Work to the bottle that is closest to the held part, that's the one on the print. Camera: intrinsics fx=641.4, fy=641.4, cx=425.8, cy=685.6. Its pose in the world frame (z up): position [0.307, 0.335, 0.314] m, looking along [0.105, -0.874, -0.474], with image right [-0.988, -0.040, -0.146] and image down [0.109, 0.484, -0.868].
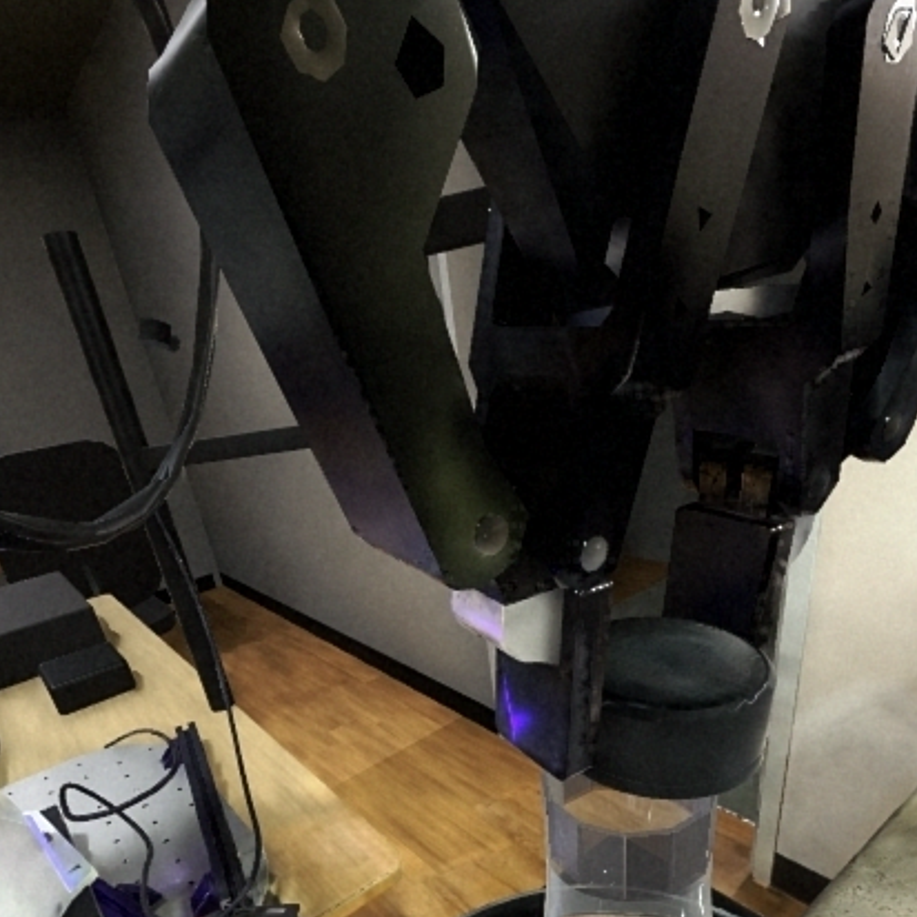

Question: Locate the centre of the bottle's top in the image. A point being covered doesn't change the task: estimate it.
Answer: [625, 779]

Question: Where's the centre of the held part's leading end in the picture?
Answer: [654, 739]

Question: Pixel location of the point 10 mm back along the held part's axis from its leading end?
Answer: [658, 698]

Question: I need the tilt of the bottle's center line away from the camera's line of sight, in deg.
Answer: 52

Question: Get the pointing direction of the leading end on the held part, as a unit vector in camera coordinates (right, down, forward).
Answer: [0.10, 0.85, 0.52]

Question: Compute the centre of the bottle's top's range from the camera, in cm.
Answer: 13.9 cm

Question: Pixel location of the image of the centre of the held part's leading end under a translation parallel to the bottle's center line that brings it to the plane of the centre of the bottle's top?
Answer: [653, 762]

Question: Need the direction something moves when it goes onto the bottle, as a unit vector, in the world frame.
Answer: [0.00, 0.00, -1.00]

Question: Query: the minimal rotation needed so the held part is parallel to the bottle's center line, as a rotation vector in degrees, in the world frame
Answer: [3, 3, 0]

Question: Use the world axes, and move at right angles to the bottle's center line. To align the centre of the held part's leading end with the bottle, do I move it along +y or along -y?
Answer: +y

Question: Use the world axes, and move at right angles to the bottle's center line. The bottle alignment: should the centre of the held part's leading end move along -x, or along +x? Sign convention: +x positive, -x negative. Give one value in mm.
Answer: 6.7

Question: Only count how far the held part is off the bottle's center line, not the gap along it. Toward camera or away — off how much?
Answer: 6.1 mm away from the camera.

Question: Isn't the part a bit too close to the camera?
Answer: No
